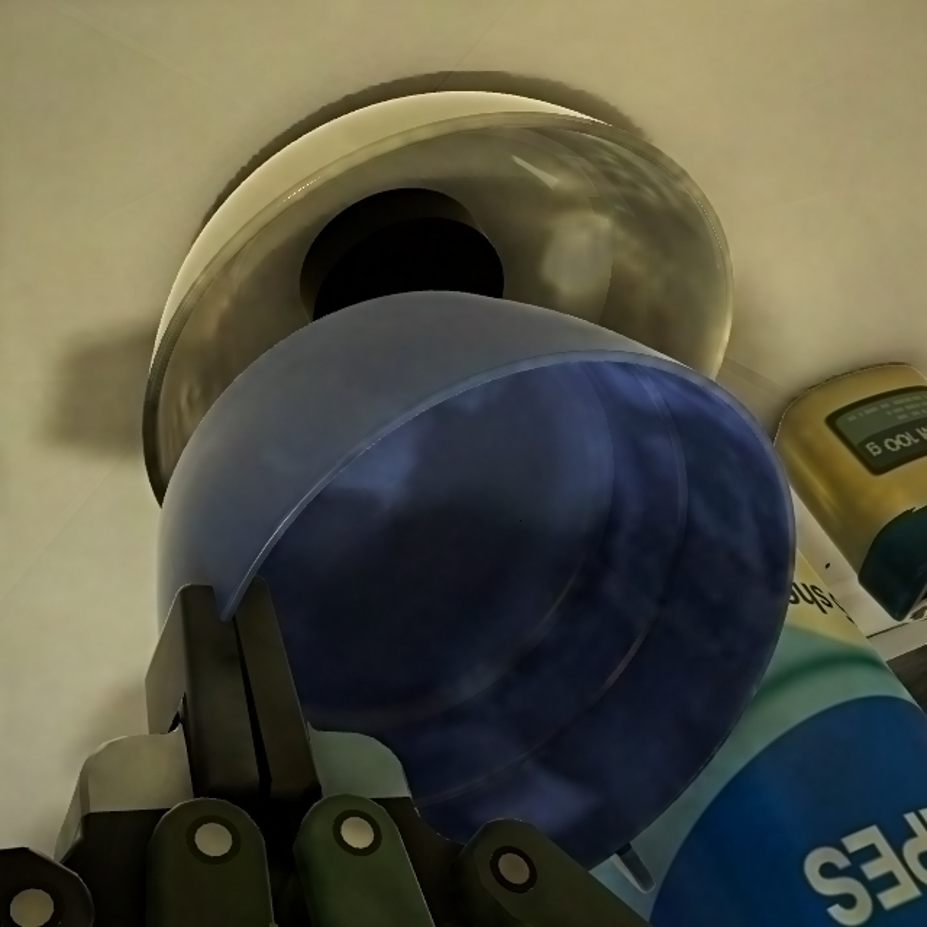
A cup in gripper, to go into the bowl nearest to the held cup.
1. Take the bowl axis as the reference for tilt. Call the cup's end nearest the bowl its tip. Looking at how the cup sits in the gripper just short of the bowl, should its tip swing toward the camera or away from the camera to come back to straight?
Its tip should swing 14° toward the camera.
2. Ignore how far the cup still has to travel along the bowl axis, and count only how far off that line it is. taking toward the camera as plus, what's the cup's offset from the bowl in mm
+16.1 mm
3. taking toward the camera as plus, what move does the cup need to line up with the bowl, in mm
-16.1 mm
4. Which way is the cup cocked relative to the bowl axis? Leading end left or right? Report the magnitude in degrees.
Left, 12°
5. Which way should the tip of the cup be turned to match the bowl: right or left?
Right
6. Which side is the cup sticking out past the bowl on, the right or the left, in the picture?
left
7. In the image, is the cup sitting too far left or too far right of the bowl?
Left
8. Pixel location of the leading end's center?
(400, 523)
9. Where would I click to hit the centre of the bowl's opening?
(460, 404)
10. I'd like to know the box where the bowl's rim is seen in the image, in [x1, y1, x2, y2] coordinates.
[155, 128, 724, 599]
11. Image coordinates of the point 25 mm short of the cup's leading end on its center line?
(456, 587)
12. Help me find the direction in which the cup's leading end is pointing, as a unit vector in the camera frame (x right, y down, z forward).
[-0.44, -0.41, 0.80]
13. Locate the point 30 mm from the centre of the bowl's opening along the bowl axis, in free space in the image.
(509, 495)
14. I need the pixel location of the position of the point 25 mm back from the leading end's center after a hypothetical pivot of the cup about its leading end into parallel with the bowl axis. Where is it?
(443, 622)
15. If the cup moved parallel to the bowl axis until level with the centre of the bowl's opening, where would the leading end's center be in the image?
(347, 402)
